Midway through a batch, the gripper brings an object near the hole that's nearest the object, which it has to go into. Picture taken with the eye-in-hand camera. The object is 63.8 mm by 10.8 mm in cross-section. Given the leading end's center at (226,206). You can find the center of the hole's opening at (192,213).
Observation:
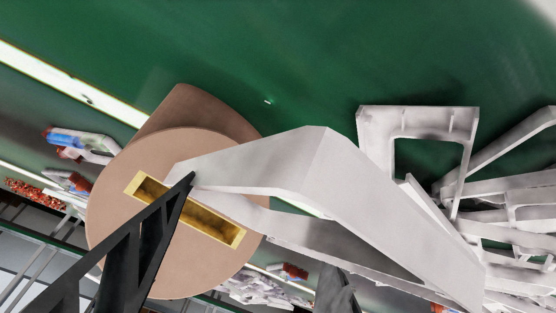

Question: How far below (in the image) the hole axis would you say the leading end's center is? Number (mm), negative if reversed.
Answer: -10.5
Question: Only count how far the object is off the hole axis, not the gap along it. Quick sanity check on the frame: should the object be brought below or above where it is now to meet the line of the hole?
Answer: Below
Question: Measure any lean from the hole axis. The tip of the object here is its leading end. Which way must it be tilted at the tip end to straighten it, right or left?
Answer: right
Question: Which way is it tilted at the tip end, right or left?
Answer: left
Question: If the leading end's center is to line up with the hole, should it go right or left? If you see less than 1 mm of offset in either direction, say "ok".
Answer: left
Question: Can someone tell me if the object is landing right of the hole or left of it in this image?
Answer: It's landing right of it.
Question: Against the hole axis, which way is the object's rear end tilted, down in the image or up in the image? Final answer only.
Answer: up
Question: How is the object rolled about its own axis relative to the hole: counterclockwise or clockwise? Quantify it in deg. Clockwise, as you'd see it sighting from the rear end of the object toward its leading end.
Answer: counterclockwise, 1°
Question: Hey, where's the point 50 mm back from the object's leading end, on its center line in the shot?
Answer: (285,217)
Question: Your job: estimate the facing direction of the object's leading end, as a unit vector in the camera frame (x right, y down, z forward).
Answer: [-0.56, 0.09, 0.83]
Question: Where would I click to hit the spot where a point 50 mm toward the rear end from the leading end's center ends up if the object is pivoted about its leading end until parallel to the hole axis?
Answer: (271,244)
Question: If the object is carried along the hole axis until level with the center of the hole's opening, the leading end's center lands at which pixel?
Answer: (212,193)
